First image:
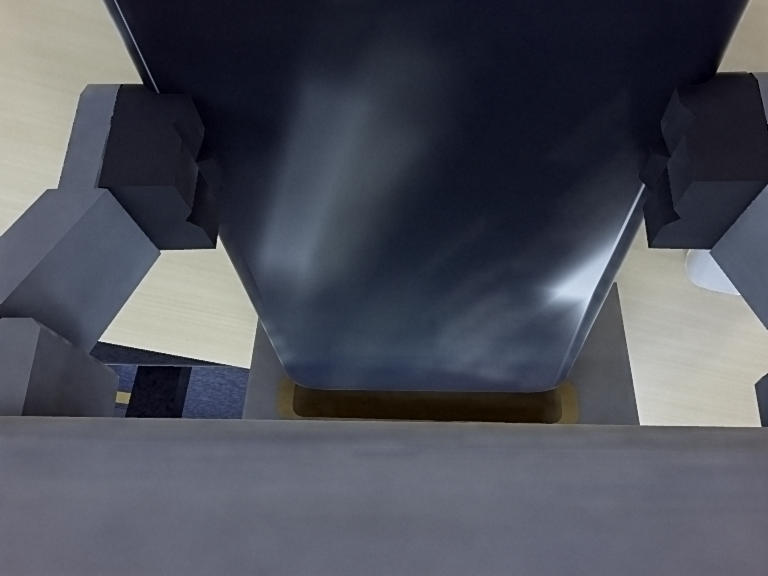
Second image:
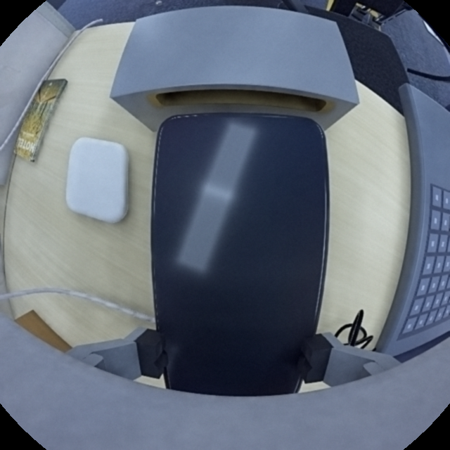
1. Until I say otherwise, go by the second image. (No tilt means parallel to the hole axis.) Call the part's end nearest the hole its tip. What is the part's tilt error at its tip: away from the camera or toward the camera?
The tip is off by 5° away from the camera.
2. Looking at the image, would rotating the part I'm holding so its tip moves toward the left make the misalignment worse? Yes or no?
Yes
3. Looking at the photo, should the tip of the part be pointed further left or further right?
It should be pointed further right.
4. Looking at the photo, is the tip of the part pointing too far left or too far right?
It's pointing too far left.
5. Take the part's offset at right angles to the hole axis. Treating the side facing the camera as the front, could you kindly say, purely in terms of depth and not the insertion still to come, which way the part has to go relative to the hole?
Toward the front
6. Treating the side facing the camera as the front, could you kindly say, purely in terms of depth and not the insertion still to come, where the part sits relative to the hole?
Behind it
